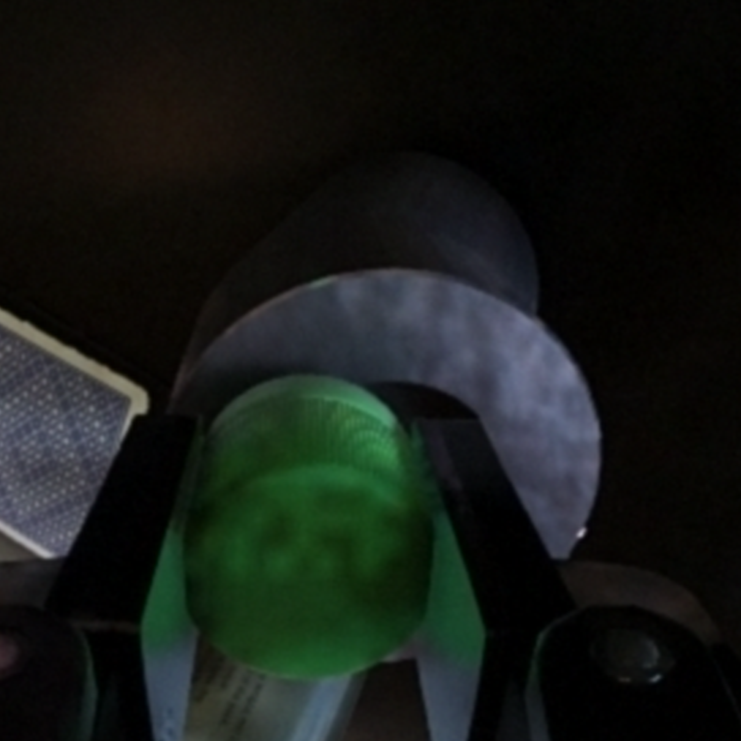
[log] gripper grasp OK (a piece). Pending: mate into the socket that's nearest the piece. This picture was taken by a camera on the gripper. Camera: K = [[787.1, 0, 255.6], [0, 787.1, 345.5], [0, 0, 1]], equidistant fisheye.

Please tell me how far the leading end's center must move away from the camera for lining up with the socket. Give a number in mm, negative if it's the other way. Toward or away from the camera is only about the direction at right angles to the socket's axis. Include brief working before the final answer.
Leading end at [306, 473], socket at [383, 496]
Gap along the axis ≈ 2.9 mm
Pushed straight in, it lands at [305, 462]
Its miss has a component of 45.0 px toward the camera
Scale that way ≈ 7.08 px/mm
Offset = 45.0 / 7.08 = 6.4 mm
Final answer: +6.4
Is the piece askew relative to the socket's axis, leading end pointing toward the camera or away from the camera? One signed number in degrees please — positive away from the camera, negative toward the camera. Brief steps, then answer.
If it were straight, the piece would be seen about 29° from end-on
It's seen about 28° from end-on
Its back end leans 29 - 28 = 1° toward the camera, so its leading end points away from the camera
Final answer: +1
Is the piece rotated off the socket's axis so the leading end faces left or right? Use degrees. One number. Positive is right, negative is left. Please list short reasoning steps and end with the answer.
Leading end at [306, 473]
20 mm back along its center line: [308, 570]
If it were straight, that would be at [310, 575]
The difference has a component of 1.2 px left
At about 10.55 px/mm, that's 1.2 / 10.55 = 0.1 mm
Its back end leans asin(0.1 / 20) = 0° that way
Final answer: 0
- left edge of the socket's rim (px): [260, 513]
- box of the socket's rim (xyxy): [259, 381, 503, 594]
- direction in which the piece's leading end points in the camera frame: [0.04, -0.31, 0.95]
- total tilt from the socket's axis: 2 deg
